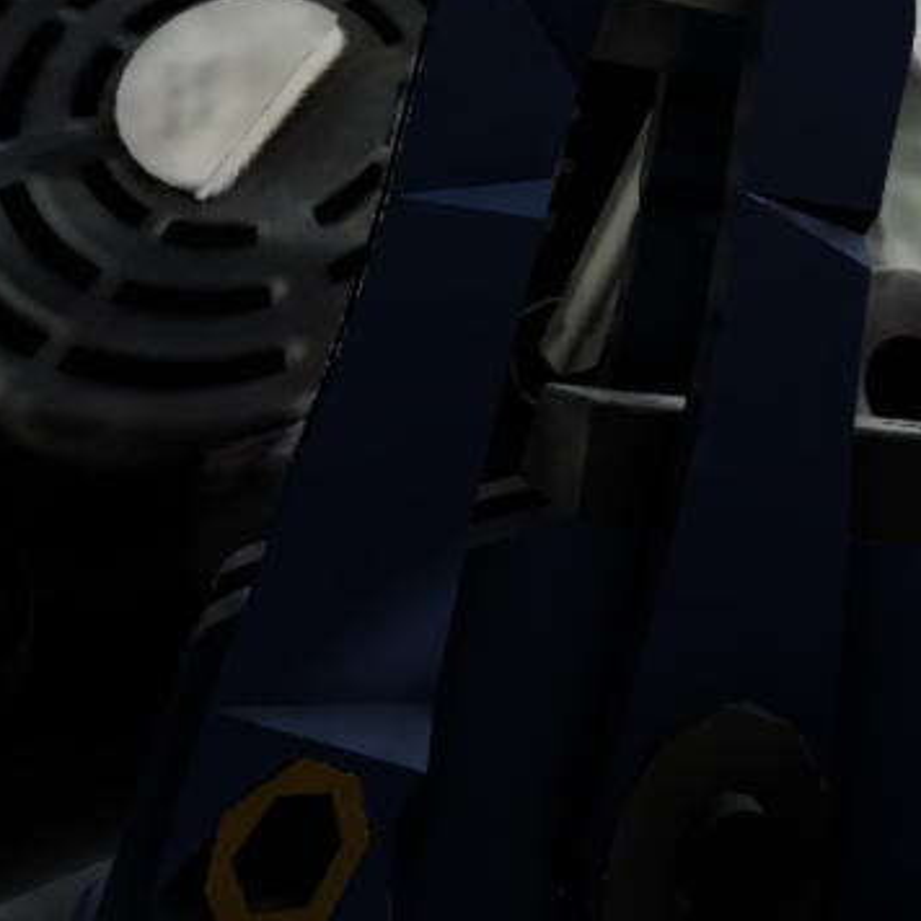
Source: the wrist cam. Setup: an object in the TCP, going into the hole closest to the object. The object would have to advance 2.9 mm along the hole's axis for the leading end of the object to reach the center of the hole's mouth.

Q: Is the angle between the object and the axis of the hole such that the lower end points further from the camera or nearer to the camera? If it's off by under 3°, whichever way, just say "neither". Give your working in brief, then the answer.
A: If it were straight, the object would be seen about 24° from end-on
It's seen about 29° from end-on
Its tail end leans 29 - 24 = 5° further from the camera, so its lower end points nearer to the camera
=> Nearer
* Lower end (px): (567, 353)
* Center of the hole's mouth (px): (561, 358)
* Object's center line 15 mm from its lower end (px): (592, 304)
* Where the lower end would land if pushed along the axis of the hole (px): (562, 360)
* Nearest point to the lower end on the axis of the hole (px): (565, 350)
